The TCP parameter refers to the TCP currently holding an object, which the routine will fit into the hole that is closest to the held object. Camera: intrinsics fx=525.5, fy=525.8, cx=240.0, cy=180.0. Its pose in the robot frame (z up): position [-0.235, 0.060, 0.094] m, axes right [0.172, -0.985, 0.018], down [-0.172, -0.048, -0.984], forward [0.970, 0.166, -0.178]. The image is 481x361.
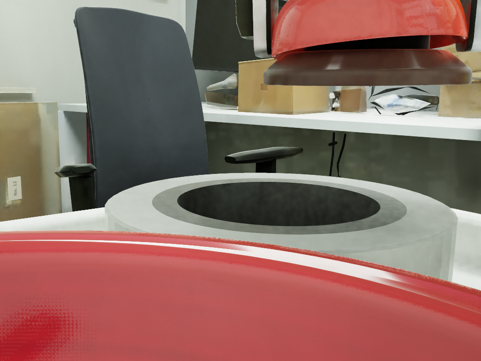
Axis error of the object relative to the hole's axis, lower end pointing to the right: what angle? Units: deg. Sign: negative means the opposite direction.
1
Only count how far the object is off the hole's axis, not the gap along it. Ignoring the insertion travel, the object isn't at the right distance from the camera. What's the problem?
It's too far from the camera.
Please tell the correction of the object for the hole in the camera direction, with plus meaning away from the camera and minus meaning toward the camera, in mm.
-5.0 mm
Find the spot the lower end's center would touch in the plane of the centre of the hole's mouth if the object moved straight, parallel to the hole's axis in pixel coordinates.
(356, 200)
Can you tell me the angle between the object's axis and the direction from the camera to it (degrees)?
89
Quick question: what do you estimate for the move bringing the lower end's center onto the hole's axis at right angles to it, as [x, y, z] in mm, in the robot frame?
[-5.7, 29.1, 0.0]
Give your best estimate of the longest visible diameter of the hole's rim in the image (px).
203
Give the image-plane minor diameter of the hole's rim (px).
44
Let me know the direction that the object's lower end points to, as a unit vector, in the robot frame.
[0.03, -0.02, -1.00]
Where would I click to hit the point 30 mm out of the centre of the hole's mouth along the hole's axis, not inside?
(279, 119)
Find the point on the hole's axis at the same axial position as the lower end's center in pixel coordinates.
(281, 82)
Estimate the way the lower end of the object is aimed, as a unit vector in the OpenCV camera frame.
[0.01, 0.98, 0.20]
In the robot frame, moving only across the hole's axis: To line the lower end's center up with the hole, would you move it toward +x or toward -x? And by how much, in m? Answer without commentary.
0.0057 m -x
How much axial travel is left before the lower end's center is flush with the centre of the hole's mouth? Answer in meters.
0.0434 m
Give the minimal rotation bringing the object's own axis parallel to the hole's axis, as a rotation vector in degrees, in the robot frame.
[1, 1, 0]
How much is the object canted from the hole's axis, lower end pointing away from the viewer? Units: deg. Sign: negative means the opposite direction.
1
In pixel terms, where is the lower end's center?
(363, 83)
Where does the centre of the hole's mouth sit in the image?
(277, 199)
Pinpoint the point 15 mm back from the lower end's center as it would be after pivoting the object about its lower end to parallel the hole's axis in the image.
(365, 40)
